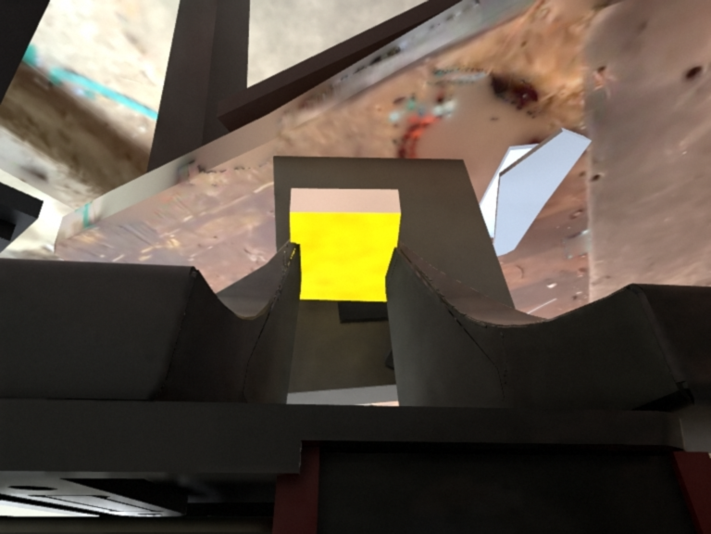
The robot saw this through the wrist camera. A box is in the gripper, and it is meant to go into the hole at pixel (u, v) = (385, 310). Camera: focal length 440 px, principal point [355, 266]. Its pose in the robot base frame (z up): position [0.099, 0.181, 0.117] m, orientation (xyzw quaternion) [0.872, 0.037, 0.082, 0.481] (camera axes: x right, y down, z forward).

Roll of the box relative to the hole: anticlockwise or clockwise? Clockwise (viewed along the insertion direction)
Clockwise
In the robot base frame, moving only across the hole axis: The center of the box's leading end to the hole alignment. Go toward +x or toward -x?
+x
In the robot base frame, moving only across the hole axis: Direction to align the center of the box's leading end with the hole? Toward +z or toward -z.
+z
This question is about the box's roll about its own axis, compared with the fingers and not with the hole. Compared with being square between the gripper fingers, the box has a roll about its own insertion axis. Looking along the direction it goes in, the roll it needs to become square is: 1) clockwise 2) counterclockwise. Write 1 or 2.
1
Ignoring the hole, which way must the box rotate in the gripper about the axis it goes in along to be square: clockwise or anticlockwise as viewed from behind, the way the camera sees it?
clockwise
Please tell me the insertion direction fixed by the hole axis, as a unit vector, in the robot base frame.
[0.00, -1.00, 0.00]
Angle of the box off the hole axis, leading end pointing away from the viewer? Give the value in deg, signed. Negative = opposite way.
0
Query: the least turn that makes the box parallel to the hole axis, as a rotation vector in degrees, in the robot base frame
[0, 0, -1]
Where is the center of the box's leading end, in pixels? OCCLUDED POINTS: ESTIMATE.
[341, 290]
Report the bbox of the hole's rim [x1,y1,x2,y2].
[337, 297, 433, 323]
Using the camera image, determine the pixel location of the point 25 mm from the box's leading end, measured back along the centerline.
[348, 253]
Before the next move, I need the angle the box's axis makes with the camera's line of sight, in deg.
30 deg
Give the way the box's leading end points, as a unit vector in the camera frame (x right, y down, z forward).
[-0.13, 0.53, 0.84]
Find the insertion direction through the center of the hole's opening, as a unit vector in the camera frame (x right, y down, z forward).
[-0.14, 0.53, 0.83]
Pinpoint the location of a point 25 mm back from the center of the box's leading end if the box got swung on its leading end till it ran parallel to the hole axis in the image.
[350, 253]
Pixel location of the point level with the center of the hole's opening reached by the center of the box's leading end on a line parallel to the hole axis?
[339, 300]
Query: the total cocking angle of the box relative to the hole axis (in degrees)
1 deg
